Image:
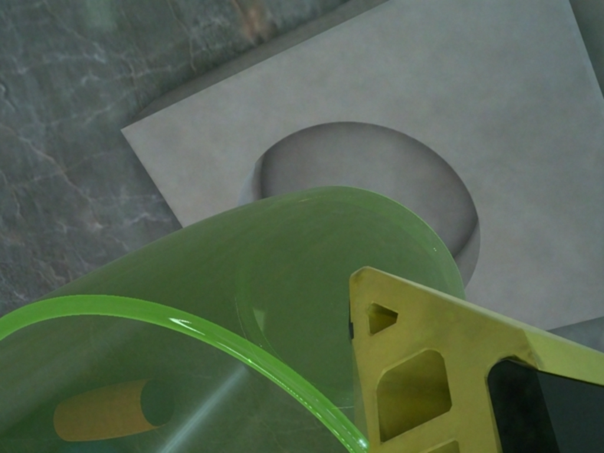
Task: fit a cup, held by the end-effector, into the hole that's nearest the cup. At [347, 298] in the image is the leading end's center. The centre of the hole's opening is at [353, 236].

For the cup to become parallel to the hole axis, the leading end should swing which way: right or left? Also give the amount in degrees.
Left, 10 deg

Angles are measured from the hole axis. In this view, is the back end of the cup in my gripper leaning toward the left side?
Yes

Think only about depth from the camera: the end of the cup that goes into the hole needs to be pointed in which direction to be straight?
Toward the camera

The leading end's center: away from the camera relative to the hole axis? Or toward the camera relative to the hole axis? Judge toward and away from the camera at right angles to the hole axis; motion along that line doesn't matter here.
Toward

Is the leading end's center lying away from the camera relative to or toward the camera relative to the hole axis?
Toward

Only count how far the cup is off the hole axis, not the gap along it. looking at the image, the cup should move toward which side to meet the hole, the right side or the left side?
the left side

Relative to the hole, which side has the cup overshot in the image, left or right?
Right
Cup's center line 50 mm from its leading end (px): [268, 404]
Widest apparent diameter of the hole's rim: 247 px
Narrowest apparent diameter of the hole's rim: 208 px
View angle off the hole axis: 32 deg
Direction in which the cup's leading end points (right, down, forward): [0.36, -0.33, 0.87]
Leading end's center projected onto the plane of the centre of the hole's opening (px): [367, 230]
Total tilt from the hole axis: 13 deg
